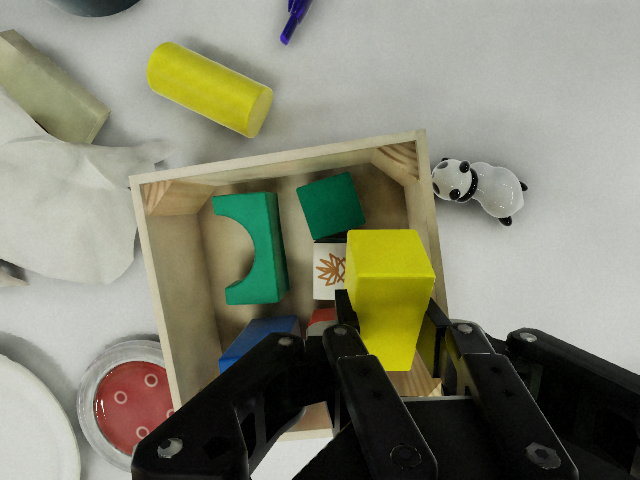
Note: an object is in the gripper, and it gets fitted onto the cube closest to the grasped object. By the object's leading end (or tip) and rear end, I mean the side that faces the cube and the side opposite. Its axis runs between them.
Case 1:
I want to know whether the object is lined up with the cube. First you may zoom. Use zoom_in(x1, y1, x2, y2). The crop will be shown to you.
zoom_in(260, 170, 480, 390)
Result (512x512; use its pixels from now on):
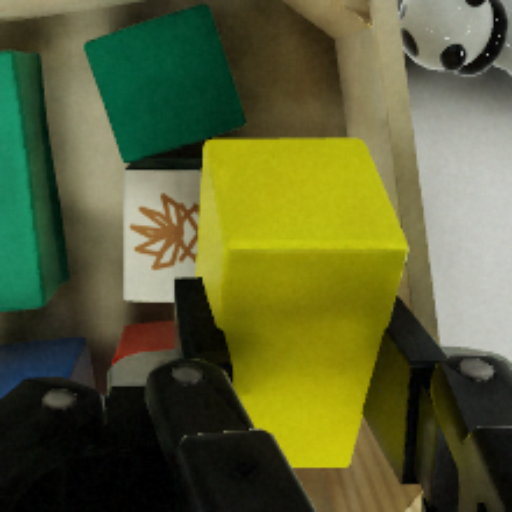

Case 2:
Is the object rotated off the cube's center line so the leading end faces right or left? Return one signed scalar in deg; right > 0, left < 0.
-5

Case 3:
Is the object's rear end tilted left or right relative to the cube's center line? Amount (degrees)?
right, 5°

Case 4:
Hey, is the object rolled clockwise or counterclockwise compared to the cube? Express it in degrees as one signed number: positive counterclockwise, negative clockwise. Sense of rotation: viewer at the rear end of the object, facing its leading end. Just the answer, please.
-1

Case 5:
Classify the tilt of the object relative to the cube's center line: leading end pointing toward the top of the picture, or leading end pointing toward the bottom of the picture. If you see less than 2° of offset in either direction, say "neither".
up

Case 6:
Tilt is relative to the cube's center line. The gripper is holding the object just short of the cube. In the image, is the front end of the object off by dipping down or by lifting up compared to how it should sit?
up

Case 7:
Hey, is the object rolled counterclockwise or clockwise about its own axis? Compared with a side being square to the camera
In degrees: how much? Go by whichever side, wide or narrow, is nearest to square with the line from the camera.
clockwise, 13°

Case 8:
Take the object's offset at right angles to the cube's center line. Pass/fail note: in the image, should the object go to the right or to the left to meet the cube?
To the left

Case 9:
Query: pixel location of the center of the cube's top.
[190, 237]

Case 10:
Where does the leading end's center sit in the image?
[268, 256]

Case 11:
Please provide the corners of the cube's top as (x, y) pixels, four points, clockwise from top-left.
[122, 167], [262, 170], [258, 307], [121, 303]

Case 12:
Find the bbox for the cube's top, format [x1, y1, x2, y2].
[121, 167, 262, 307]

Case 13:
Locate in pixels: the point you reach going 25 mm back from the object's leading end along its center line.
[287, 356]

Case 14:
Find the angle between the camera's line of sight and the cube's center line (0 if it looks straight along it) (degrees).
11°

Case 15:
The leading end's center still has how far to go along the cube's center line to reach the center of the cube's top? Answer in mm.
Unclear from nearly end-on: about 16 to 36 mm. A look from the side would help.

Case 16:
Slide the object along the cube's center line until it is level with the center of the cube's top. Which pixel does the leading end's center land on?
[263, 239]
